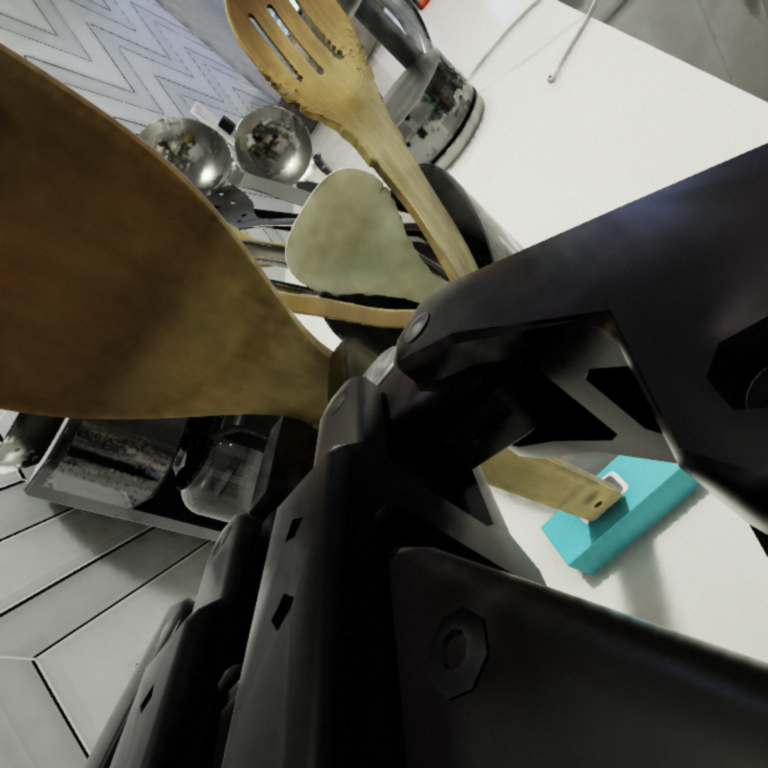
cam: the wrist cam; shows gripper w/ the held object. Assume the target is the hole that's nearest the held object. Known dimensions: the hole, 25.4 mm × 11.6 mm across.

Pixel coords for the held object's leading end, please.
(603,503)
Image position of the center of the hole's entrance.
(599,496)
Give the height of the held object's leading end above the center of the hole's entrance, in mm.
1.3 mm
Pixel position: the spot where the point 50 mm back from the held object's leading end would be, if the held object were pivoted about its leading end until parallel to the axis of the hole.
(554,475)
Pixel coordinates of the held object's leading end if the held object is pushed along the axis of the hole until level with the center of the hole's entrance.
(604,503)
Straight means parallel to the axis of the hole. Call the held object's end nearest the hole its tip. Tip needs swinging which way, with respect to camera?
Toward the camera.
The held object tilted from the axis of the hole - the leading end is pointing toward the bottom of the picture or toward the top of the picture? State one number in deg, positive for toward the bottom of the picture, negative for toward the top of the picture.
-2.7
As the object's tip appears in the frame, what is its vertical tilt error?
Tip tilted up
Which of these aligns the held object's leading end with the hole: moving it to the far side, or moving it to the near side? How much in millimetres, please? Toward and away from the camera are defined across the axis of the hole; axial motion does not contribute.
far side, 4.4 mm
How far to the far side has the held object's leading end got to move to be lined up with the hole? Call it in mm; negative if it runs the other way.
4.4
